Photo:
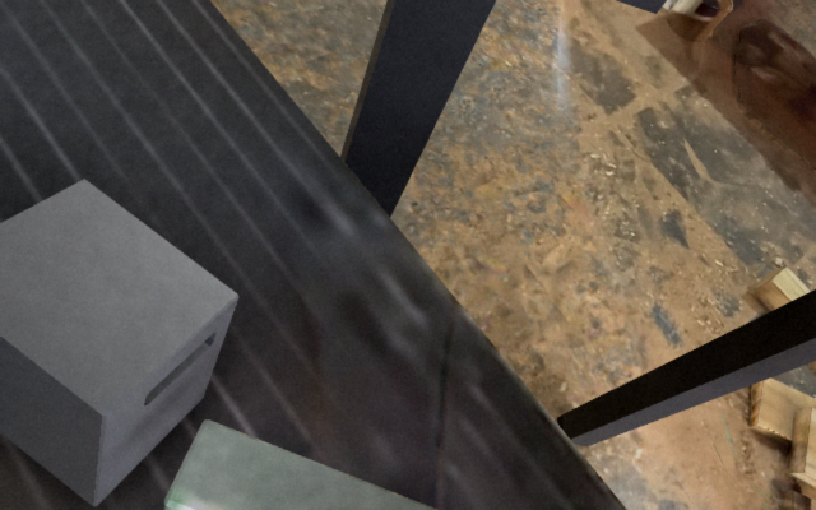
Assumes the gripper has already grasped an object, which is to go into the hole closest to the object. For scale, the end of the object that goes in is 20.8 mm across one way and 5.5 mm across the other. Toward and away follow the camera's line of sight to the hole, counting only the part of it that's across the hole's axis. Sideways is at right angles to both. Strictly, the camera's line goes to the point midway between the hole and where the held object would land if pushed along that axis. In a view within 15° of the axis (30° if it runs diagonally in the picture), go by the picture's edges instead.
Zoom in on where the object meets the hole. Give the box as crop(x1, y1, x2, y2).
crop(0, 110, 400, 510)
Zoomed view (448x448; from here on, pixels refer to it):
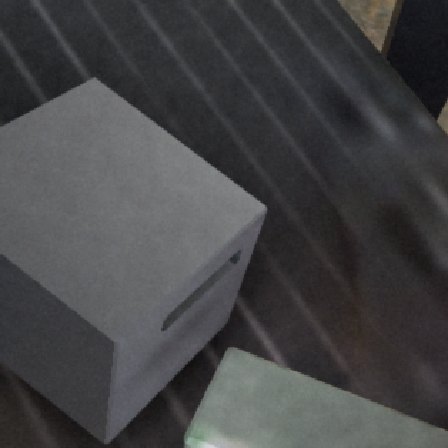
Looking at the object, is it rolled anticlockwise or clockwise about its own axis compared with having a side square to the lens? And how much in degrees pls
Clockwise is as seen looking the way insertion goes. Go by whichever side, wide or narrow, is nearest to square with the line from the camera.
23° clockwise
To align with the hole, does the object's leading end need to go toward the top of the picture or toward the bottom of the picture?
up
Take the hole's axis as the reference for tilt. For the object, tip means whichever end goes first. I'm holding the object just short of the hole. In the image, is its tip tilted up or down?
Down
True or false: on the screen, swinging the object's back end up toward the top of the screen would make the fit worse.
True
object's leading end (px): [203, 392]
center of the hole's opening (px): [203, 288]
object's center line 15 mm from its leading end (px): [275, 420]
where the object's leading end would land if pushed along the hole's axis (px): [153, 353]
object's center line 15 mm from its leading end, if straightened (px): [264, 439]
